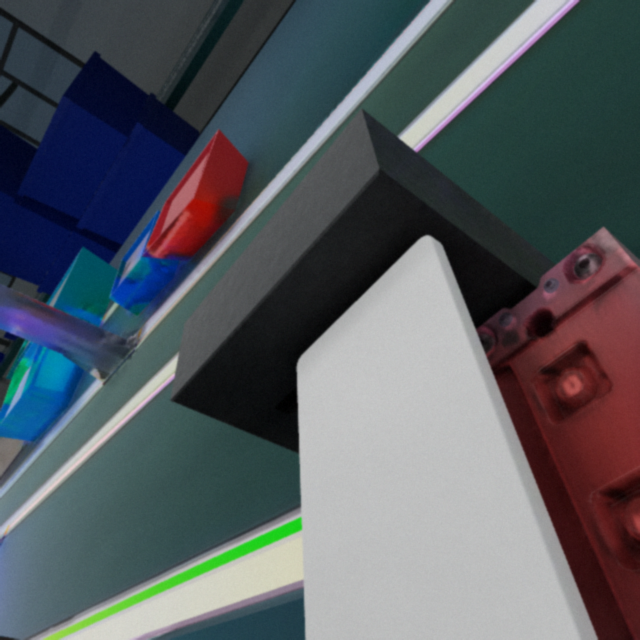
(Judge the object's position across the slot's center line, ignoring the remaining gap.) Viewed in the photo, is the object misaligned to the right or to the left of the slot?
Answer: Right

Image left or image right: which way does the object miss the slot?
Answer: Image right

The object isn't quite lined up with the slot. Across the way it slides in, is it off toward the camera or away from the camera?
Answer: toward

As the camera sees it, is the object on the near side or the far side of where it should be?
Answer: the near side
